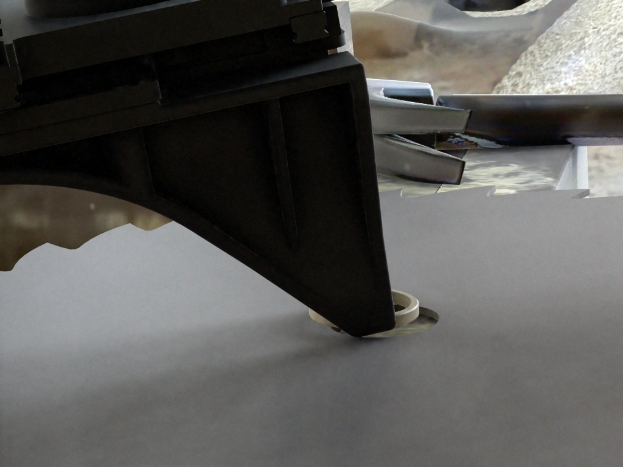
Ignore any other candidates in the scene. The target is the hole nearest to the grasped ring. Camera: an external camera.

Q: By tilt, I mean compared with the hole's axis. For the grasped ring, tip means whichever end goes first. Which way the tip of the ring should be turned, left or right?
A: It should be turned to the right.
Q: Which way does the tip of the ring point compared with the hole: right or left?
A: Left
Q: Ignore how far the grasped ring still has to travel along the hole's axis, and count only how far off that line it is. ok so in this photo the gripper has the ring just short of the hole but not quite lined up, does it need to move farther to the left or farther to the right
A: farther to the right
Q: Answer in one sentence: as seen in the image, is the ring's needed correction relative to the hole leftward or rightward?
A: Its needed correction is rightward.
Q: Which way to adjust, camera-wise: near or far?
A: Near.
